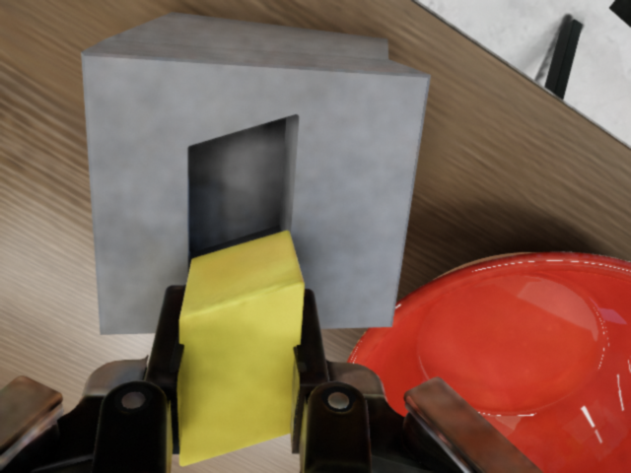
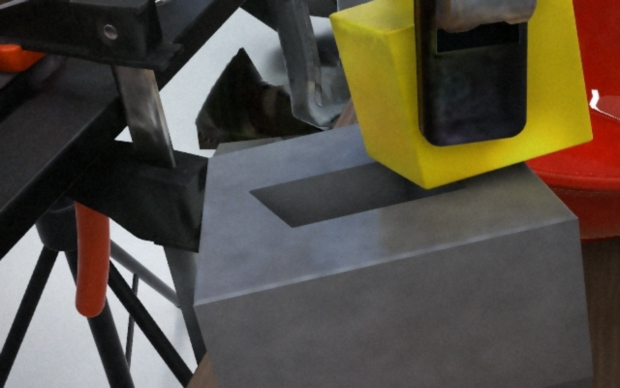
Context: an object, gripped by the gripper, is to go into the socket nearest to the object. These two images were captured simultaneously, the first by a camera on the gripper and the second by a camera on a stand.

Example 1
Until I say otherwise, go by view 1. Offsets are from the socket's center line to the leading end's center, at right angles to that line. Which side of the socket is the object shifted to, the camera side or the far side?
The far side, 30 mm.
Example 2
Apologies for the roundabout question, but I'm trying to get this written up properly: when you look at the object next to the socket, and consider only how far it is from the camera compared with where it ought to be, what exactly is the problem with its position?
It's too far from the camera
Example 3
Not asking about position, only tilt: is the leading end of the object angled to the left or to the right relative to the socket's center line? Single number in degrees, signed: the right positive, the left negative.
3.6
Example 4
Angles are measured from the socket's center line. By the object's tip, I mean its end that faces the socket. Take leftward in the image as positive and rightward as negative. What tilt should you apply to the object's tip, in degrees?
3.6°
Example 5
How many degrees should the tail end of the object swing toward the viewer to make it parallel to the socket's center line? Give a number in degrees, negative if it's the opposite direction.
-4.8
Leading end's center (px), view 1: (238, 308)
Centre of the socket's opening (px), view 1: (241, 203)
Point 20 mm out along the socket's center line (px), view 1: (247, 231)
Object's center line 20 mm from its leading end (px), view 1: (237, 341)
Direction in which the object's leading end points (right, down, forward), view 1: [-0.11, -0.32, 0.94]
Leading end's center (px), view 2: (473, 148)
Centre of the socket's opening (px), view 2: (350, 189)
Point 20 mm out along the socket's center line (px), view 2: (334, 111)
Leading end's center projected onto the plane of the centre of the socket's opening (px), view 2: (475, 160)
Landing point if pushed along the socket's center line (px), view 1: (238, 302)
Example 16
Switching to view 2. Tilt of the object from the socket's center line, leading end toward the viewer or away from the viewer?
Away
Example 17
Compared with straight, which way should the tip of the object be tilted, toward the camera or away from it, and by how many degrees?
Toward the camera, 4.9°
